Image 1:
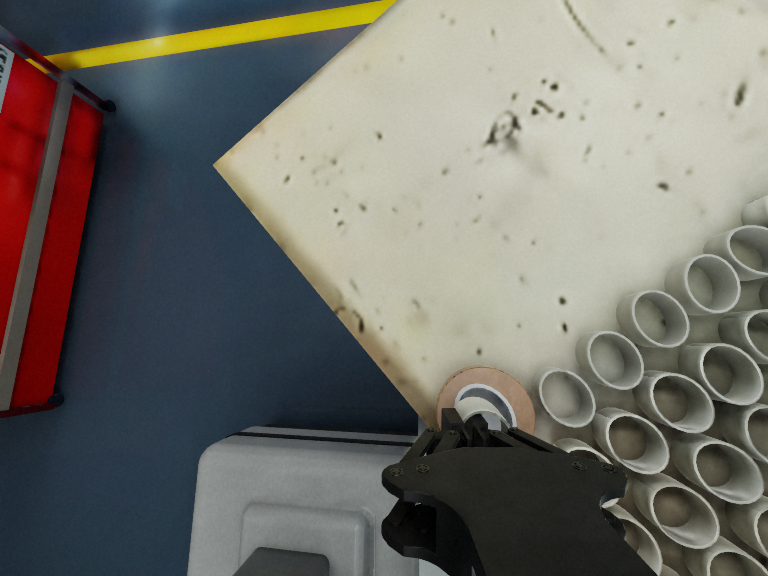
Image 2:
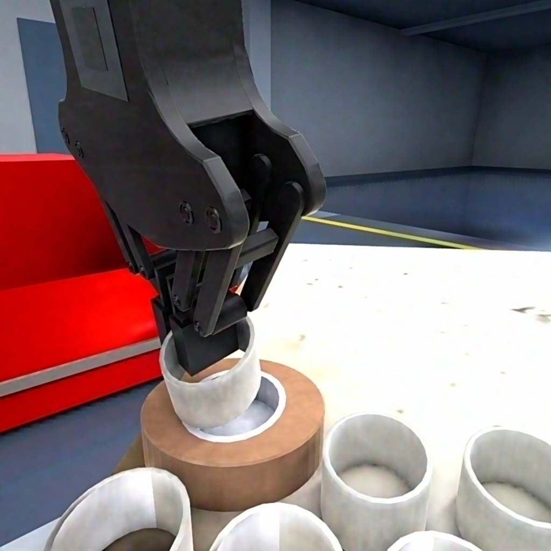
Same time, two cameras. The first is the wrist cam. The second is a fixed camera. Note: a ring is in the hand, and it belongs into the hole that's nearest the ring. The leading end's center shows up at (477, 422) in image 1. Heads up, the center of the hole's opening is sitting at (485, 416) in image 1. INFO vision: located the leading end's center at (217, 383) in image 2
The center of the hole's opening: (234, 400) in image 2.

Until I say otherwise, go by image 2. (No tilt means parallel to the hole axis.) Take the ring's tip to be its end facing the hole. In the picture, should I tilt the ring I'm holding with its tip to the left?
Yes

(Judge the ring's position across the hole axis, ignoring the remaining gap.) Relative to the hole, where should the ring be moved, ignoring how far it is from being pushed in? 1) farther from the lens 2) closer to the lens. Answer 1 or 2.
2

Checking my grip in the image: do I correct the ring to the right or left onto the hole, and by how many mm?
Right, 5.1 mm

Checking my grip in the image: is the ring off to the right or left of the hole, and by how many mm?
Left, 5.1 mm

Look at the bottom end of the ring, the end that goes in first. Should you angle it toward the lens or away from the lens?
toward

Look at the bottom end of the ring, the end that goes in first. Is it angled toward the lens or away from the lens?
away
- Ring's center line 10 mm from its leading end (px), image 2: (212, 360)
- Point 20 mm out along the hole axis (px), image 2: (232, 343)
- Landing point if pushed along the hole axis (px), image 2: (218, 397)
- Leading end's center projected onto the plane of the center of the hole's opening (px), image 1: (476, 420)

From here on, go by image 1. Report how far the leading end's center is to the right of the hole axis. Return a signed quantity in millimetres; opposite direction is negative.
-4.9
